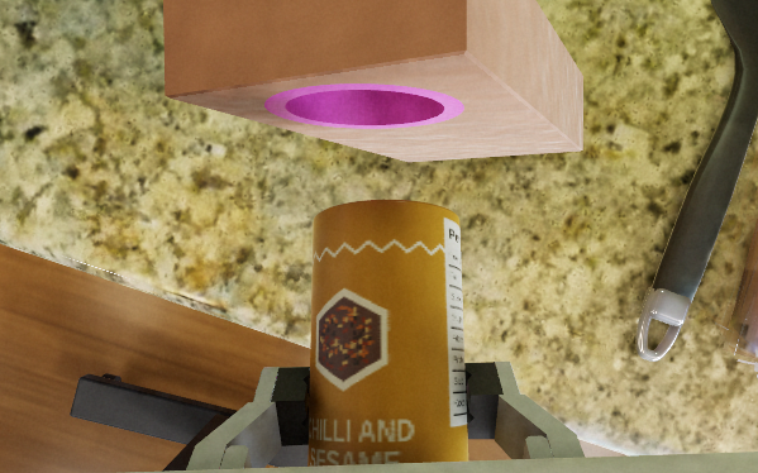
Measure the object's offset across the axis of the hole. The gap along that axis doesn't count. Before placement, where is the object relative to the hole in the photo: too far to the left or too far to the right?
It's too far to the right.
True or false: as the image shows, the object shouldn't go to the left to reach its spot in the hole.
False
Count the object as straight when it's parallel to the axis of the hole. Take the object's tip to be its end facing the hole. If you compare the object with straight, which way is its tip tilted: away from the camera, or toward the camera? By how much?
Away from the camera, 15 degrees
